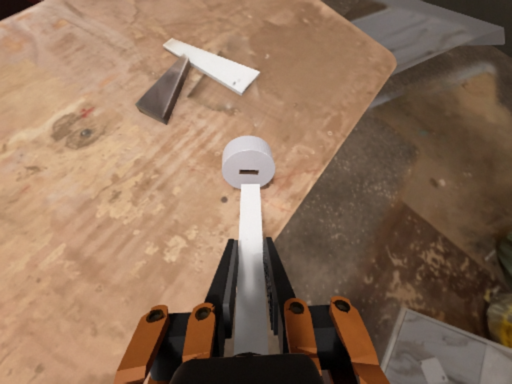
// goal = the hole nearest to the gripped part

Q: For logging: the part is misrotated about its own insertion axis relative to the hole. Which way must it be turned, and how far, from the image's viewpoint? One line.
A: clockwise 7.7 degrees

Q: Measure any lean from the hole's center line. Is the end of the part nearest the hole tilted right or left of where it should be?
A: right

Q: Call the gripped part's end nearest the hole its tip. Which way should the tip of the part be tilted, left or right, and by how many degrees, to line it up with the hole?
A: Left, 3.9 degrees

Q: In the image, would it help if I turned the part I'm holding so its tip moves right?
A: No
